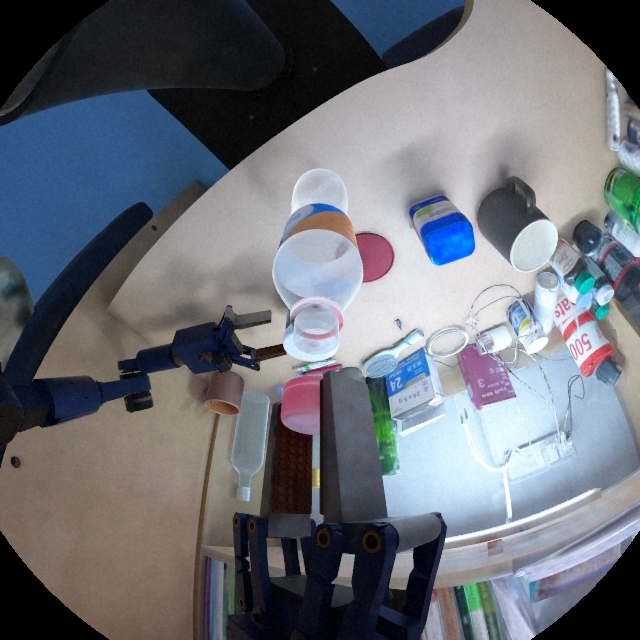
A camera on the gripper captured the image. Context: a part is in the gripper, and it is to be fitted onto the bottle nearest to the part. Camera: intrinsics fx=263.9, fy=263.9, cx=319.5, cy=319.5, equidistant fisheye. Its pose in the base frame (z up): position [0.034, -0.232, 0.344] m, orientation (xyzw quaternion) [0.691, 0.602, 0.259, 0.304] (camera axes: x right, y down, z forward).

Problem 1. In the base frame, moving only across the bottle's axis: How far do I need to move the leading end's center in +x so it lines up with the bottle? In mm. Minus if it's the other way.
+4.2
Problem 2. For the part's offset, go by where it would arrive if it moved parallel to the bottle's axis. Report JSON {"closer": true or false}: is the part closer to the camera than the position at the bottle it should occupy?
{"closer": true}
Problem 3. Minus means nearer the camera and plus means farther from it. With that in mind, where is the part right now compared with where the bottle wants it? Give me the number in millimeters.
-4.4 mm
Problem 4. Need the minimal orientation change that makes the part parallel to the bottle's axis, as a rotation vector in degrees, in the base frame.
[-2, 1, 0]
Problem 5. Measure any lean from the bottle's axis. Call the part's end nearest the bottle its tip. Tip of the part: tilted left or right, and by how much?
Right by 3°
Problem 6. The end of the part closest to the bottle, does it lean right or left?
It leans right.
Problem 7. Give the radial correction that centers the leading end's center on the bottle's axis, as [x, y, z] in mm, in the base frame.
[4.2, -1.5, 0.0]
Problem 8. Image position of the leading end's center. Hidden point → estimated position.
[316, 392]
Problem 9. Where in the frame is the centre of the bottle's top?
[316, 342]
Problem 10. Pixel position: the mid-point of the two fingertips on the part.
[316, 399]
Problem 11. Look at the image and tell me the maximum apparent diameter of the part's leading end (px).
67
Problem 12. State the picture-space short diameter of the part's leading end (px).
31
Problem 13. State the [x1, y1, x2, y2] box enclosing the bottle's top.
[292, 327, 339, 356]
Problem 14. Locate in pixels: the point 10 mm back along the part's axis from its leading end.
[315, 411]
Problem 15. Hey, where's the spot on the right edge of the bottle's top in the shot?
[339, 343]
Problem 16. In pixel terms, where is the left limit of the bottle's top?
[292, 342]
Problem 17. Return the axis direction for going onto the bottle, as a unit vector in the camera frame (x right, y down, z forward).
[0.01, -0.73, 0.68]
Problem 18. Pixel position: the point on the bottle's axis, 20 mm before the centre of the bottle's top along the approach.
[315, 373]
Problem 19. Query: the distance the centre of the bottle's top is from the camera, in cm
14.7 cm
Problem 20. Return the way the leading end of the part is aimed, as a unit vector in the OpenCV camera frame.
[0.05, -0.72, 0.69]
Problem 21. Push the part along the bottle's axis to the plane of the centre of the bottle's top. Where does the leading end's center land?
[317, 337]
